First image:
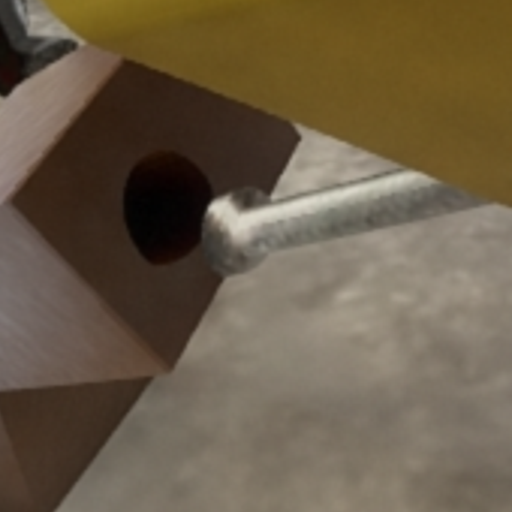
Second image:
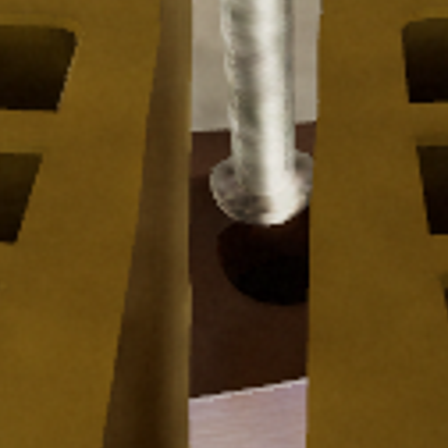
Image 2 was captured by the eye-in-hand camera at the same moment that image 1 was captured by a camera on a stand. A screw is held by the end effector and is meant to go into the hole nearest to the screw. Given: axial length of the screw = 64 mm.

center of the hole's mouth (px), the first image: x=167, y=205
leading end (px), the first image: x=228, y=232
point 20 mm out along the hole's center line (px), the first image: x=325, y=152
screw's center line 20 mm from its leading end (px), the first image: x=396, y=193
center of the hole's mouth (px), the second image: x=288, y=254
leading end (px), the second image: x=266, y=192
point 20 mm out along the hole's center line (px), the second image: x=281, y=176
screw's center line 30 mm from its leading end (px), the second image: x=259, y=38
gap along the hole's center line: 3.3 mm
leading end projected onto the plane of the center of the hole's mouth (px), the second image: x=267, y=204
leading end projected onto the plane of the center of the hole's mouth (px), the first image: x=205, y=238

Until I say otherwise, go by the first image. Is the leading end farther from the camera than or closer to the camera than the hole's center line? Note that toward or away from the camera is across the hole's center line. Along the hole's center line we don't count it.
farther

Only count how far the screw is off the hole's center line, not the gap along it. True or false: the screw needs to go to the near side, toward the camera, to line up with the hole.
True

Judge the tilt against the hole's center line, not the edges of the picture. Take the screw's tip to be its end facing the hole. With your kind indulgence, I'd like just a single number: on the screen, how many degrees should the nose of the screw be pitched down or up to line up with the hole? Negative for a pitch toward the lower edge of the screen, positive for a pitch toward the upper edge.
-2.0°

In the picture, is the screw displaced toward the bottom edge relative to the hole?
Yes

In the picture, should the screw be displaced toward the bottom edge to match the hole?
No

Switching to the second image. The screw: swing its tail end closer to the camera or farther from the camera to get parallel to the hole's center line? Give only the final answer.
closer
